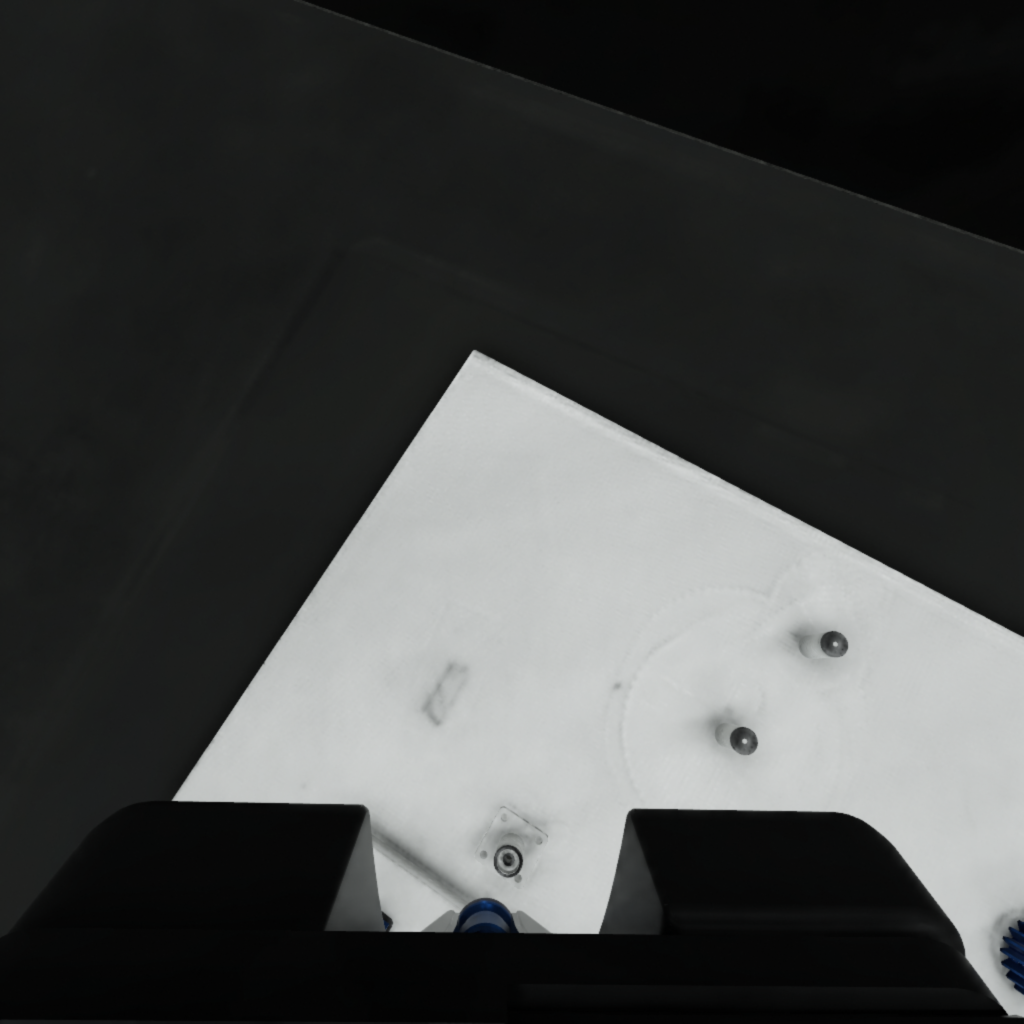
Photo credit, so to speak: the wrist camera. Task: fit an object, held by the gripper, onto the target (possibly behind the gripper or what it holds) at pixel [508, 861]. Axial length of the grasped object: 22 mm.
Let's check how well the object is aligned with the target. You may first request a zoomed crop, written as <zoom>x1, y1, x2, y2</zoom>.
<zoom>400, 790, 580, 970</zoom>
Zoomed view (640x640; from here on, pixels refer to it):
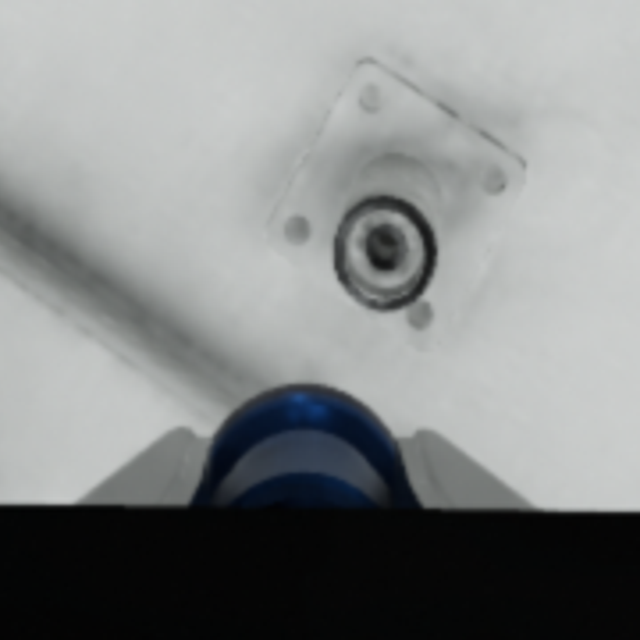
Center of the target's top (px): (384, 255)
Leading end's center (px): (301, 504)
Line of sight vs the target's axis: 15 degrees

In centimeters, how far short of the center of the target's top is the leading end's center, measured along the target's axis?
Can't tell exactly when looking along the axis: roughly 2.30 to 4.40 cm. A side view would settle it.
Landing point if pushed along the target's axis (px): (342, 339)
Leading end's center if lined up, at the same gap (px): (352, 400)

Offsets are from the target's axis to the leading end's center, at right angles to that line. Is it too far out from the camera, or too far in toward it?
Too far out from the camera, 6.7 mm.

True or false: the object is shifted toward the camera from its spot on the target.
False

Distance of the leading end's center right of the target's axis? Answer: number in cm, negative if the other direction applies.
-0.17

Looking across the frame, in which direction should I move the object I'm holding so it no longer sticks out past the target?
To the right.

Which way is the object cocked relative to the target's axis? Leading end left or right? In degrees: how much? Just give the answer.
Left, 5 degrees
